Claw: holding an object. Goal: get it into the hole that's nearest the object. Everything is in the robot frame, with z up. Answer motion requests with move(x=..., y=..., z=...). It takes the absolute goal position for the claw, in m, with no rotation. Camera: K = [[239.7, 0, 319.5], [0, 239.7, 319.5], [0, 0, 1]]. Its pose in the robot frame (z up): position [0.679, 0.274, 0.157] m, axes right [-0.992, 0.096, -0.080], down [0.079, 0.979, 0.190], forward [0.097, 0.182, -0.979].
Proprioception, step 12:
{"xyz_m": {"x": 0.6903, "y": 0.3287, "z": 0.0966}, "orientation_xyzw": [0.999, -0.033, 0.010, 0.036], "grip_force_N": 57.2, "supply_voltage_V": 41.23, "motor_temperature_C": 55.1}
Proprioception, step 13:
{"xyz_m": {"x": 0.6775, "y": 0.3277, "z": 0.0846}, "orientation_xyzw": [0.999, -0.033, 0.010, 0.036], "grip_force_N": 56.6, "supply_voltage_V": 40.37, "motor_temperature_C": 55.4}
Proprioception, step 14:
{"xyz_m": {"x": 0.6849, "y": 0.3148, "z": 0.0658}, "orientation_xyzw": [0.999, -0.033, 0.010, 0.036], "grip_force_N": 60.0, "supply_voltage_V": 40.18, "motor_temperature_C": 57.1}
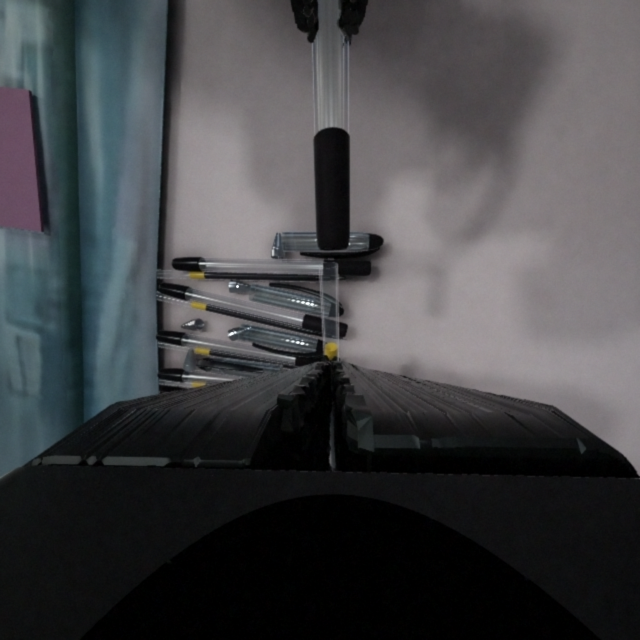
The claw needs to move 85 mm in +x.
move(x=0.7699, y=0.3148, z=0.0658)
